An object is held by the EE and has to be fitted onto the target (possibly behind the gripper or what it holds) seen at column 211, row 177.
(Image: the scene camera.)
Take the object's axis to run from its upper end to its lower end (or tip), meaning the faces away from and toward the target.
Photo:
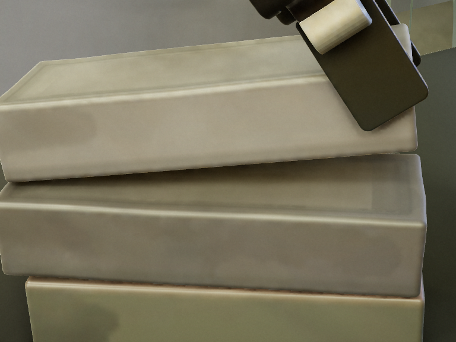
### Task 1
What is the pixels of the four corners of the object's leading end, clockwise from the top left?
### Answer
(52, 129), (412, 96), (418, 152), (5, 185)
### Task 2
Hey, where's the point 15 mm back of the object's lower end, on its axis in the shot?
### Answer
(208, 96)
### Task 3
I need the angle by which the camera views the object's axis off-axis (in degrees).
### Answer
68.9
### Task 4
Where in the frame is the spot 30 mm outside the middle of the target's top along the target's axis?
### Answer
(207, 88)
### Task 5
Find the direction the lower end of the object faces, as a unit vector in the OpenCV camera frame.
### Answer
[0.15, 0.91, 0.39]
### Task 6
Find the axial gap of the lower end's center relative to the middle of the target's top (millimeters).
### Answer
8
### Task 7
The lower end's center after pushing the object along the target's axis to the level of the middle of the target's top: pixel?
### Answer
(216, 160)
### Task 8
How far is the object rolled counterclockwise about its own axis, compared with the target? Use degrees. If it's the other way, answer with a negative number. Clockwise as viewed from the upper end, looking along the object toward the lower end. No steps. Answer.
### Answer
0.8
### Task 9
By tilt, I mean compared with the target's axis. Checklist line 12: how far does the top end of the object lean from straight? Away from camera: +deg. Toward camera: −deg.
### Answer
2.3°
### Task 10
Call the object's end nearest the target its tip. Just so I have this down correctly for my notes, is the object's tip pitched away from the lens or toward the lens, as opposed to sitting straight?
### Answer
Toward
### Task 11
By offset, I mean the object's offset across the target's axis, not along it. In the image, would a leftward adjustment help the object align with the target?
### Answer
Yes
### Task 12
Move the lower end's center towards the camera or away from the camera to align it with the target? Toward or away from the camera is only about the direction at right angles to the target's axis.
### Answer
Towards
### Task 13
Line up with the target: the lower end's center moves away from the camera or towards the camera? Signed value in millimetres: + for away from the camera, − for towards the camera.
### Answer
-13
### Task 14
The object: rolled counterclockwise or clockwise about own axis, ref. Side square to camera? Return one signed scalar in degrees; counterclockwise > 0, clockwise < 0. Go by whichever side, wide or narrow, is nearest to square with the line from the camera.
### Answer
-12.4
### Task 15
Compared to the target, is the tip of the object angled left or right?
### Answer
Right.
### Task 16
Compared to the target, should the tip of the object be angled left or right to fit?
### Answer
Left.
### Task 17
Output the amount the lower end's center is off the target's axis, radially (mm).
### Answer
13
